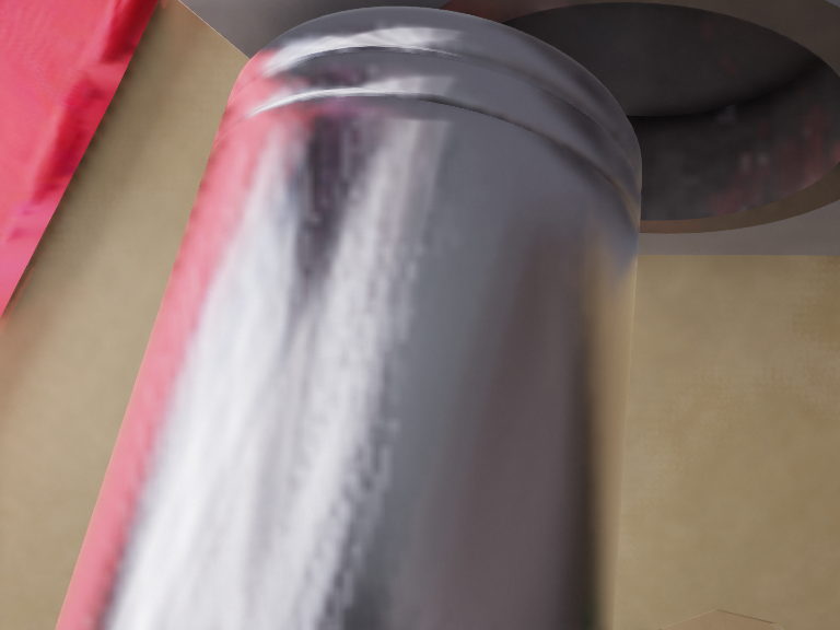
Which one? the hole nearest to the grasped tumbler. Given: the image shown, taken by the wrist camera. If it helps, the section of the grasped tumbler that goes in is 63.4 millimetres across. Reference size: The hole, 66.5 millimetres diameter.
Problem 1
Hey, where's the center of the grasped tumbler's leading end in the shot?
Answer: (434, 151)
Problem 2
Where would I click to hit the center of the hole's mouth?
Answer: (621, 139)
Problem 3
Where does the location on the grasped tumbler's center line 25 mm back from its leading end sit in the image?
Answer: (406, 295)
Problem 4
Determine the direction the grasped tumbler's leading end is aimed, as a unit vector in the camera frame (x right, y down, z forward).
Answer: [0.17, -0.92, 0.35]
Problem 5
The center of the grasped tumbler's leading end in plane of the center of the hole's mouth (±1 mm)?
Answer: No
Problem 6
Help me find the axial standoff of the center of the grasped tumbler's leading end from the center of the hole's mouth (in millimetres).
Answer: 10.9
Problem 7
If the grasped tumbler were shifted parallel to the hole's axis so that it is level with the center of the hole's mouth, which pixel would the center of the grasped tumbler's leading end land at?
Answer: (447, 90)
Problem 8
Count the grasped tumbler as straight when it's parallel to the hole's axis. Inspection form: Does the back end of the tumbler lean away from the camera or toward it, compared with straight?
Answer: The back end leans 7.6° toward the camera.
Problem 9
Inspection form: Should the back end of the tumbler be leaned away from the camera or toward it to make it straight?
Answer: The back end should be leaned 7.6° away from the camera.
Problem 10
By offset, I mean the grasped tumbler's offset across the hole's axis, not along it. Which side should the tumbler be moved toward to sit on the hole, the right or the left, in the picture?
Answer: right
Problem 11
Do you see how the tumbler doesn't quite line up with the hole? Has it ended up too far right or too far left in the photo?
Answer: It's ended up too far left.
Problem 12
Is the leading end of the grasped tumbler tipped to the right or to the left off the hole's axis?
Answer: Left
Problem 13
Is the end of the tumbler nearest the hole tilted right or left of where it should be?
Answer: left
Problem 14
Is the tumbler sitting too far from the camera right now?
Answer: No
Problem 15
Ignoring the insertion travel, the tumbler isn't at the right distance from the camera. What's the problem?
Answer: It's too close to the camera.
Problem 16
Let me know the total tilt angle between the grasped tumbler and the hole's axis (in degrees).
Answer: 8.0
